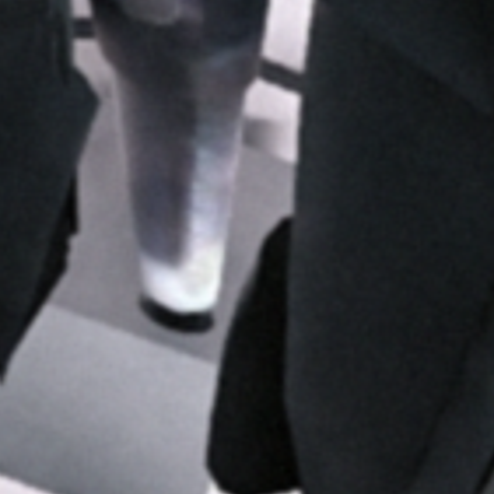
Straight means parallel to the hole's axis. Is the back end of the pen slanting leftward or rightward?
It slants leftward.
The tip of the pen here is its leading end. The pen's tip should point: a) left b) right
a
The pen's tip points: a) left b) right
b
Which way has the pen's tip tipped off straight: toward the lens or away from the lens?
Away from the lens, by 28°.
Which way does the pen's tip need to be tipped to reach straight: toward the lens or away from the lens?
Toward the lens, by 28°.
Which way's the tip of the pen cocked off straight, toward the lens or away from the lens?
Away
